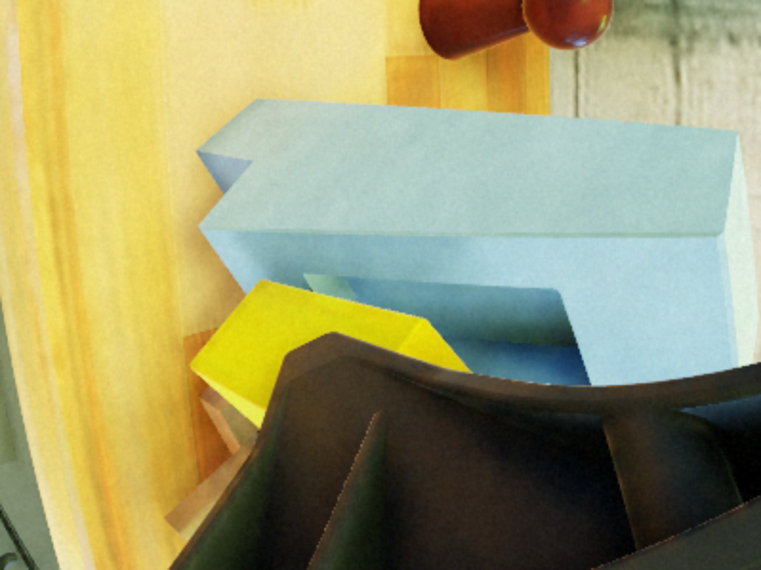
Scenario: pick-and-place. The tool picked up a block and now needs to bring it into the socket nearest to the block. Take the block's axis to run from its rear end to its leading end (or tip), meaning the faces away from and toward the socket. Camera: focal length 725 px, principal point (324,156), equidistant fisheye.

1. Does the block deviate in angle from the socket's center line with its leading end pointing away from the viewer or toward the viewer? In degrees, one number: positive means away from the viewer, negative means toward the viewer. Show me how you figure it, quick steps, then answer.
Leading end at (368,335)
10 mm back along its center line: (341,371)
If it were straight, that would be at (346,371)
The difference has a component of 4.2 px away from the viewer
At about 1.96 px/mm, that's 4.2 / 1.96 = 2.1 mm
Its rear end leans asin(2.1 / 10) = 12° that way, so its leading end points toward the viewer
Answer: -12
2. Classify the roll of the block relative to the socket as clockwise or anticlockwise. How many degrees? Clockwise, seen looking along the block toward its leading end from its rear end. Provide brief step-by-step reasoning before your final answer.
Across its leading end, its midline runs from (329,293) to (403,373)
Matched to the socket, that would run from (336,295) to (396,370)
So it's rolled about 9° anticlockwise
Answer: anticlockwise, 9°
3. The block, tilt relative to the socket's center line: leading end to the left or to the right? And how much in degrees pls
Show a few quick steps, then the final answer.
Leading end at (368,335)
10 mm back along its center line: (341,371)
If it were straight, that would be at (346,371)
The difference has a component of 5.0 px to the left
At about 4.72 px/mm, that's 5.0 / 4.72 = 1.1 mm
Its rear end leans asin(1.1 / 10) = 6° that way, so its leading end points to the right
Answer: right, 6°
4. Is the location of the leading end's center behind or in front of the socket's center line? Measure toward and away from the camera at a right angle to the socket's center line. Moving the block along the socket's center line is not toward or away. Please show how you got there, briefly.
Leading end at (368,335), socket at (441,330)
Gap along the axis ≈ 7.4 mm
Pushed straight in, it lands at (383,310)
Its miss has a component of 9.7 px away from the viewer
Scale that way ≈ 2.33 px/mm
Offset = 9.7 / 2.33 = 4.2 mm
Answer: behind
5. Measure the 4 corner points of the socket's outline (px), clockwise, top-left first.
(301,273), (558,288), (592,388), (357,358)
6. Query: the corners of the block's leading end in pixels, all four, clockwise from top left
(260,276), (426,315), (500,403), (330,348)
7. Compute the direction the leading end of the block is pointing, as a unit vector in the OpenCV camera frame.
[0.59, -0.69, 0.41]
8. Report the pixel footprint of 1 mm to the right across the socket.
4.6
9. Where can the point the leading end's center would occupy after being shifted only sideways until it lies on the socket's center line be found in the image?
(427,357)
